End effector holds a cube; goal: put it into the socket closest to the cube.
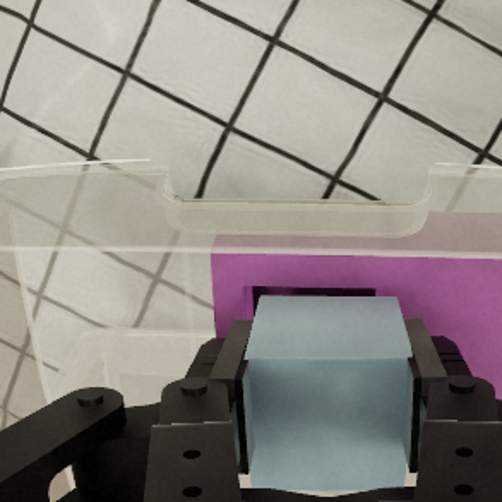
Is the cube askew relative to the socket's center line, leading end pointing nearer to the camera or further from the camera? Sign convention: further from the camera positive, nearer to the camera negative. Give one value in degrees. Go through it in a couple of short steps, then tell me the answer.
If it were straight, the cube would be seen about 34° from end-on
It's seen about 27° from end-on
Its back end leans 34 - 27 = 7° nearer to the camera, so its leading end points further from the camera
So: +7
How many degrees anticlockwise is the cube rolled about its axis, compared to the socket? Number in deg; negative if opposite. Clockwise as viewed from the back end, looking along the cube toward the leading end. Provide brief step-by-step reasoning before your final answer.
Across its leading end, its midline runs from (261, 355) to (394, 356)
Matched to the socket, that would run from (261, 355) to (394, 357)
So it's rolled about 1° anticlockwise
So: +1
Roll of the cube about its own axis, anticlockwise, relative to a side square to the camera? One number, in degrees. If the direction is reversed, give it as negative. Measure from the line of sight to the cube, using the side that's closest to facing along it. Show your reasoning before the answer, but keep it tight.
Across its leading end, its midline runs from (261, 355) to (394, 356)
Square to the camera, that would run from (261, 356) to (394, 355)
So it's rolled about 1° clockwise
So: -1
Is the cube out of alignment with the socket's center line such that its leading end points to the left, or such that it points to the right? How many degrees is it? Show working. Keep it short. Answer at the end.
Leading end at (327, 356)
30 mm back along its center line: (328, 417)
If it were straight, that would be at (327, 429)
The difference has a component of 0.4 px to the right
At about 4.5 px/mm, that's 0.4 / 4.5 = 0.1 mm
Its back end leans asin(0.1 / 30) = 0° that way
So: 0°
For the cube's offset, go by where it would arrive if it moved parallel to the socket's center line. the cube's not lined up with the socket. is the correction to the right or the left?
to the left
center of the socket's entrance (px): (312, 347)
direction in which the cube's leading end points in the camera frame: [-0.01, -0.22, 0.97]
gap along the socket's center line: 5.1 mm
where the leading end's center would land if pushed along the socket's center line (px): (327, 346)
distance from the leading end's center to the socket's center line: 4.3 mm
